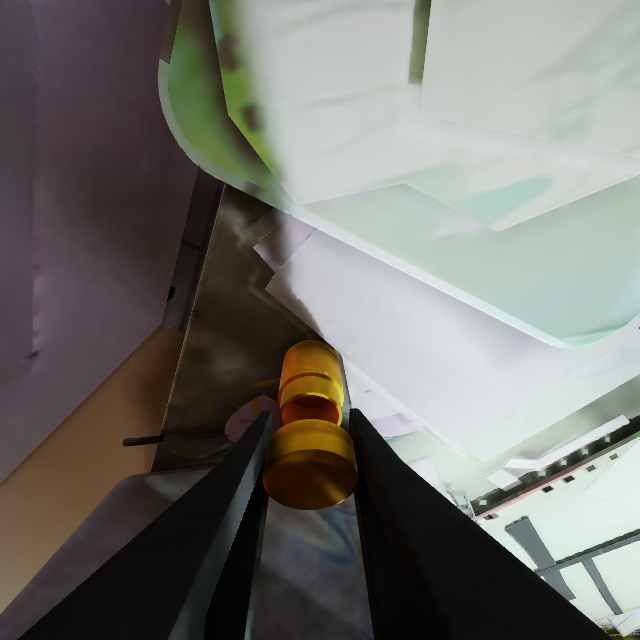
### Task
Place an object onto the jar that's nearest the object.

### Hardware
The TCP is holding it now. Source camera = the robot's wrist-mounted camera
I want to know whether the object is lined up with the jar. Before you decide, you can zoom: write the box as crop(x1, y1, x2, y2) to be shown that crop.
crop(240, 340, 420, 520)
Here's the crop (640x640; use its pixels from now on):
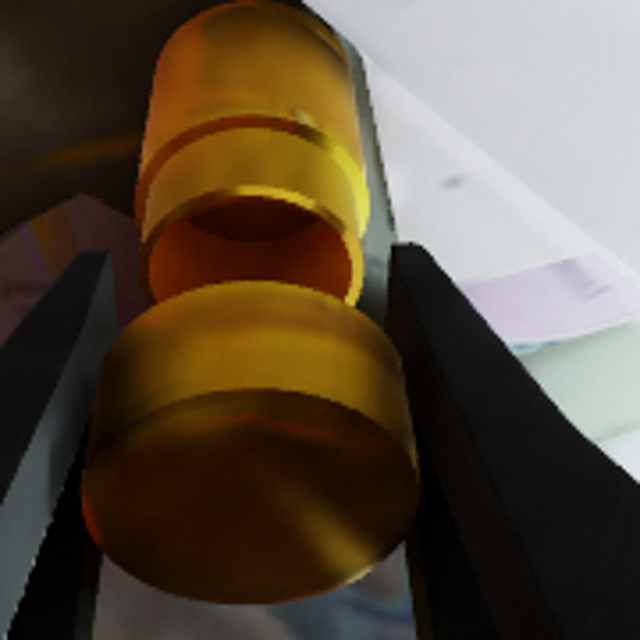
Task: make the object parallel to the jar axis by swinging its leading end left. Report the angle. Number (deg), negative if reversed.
-1
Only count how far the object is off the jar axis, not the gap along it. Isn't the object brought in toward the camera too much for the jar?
Yes
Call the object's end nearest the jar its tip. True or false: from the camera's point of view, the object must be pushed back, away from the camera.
True
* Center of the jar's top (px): (250, 274)
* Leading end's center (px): (251, 394)
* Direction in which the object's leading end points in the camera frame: [-0.03, -0.45, 0.89]
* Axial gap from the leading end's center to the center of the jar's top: 17.4 mm
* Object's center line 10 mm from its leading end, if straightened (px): (249, 495)
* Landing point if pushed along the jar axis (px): (253, 258)
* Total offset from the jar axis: 2.4 mm
